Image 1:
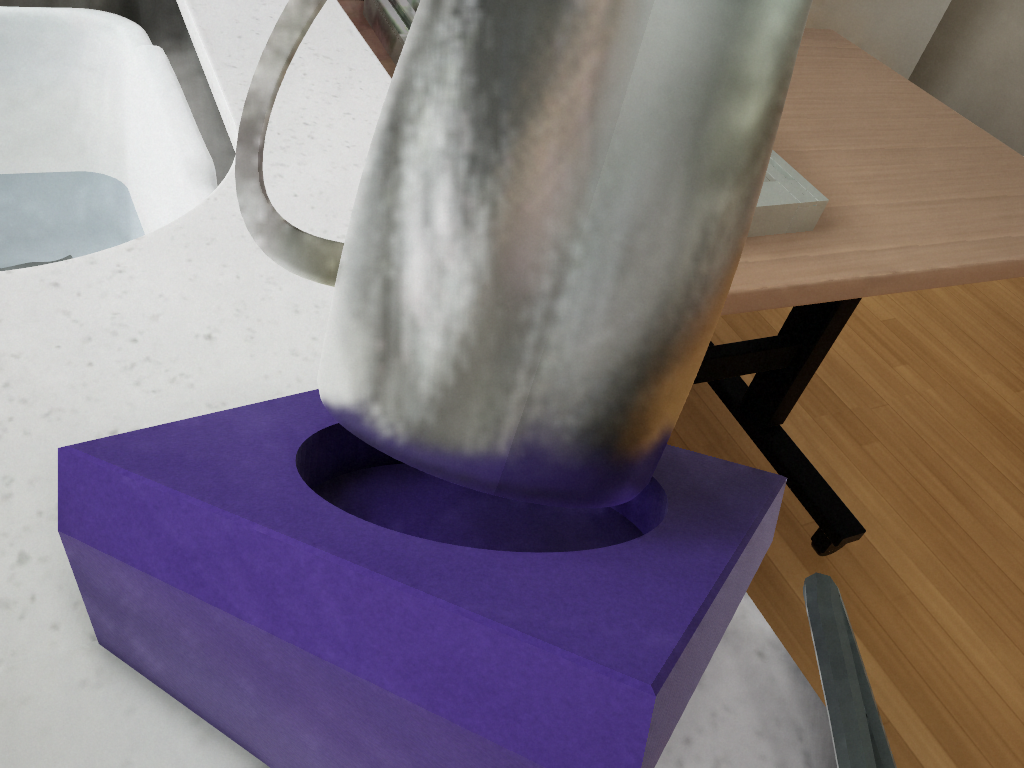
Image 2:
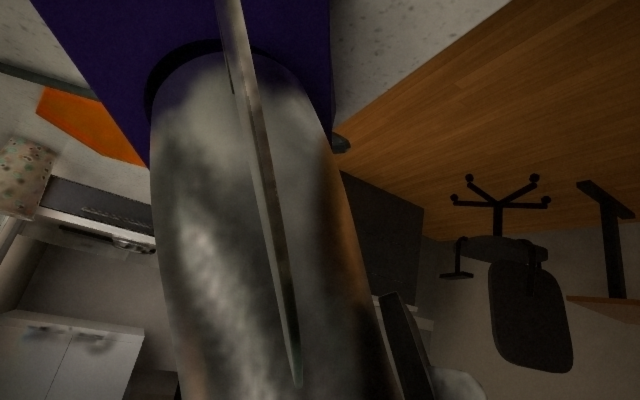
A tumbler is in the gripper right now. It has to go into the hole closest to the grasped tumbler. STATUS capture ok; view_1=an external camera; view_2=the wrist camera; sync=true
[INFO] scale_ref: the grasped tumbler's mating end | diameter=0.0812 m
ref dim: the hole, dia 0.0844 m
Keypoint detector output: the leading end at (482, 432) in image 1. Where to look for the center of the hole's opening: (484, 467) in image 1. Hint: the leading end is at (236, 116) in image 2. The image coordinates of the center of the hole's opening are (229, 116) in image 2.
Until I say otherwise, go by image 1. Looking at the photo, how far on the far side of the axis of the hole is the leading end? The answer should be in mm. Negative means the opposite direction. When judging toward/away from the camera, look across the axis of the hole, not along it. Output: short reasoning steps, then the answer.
Image 1: leading end at (482, 432), hole at (484, 467)
Image 2: leading end at (236, 116), hole at (229, 116)
Let g be the gap along the axis, d the offset away from image 1's camera, and s the offset to the right in image 1
s ≈ -1.6 mm
In image 1 it looks 8.0 mm out along the axis: 0.94 g + 0.34 d = 8.0
In image 2 it looks 3.4 mm across the axis (right is positive): 0.76 d + 0.64 s = 3.4
Solving: g = 6.4 mm, d = 5.8 mm
Final answer: 5.8
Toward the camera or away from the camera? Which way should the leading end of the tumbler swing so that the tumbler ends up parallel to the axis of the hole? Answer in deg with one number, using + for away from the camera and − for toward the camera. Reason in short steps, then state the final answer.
If it were straight, the tumbler would be seen about 73° from end-on
It's seen about 72° from end-on
Its rear end leans 73 - 72 = 1° toward the camera, so its leading end points away from the camera
Final answer: -1
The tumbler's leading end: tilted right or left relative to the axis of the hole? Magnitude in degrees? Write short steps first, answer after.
Leading end at (482, 432)
50 mm back along its center line: (548, 226)
If it were straight, that would be at (511, 218)
The difference has a component of 37.2 px right
At about 4.53 px/mm, that's 37.2 / 4.53 = 8.2 mm
Its rear end leans asin(8.2 / 50) = 9° that way, so its leading end points left
Final answer: 9° left
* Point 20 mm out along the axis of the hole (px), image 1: (496, 384)
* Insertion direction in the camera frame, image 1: [-0.14, 0.96, 0.23]
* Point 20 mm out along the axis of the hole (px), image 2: (230, 139)
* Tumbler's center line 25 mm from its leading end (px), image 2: (243, 151)
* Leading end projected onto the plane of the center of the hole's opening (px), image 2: (235, 109)
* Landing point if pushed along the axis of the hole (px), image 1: (479, 458)
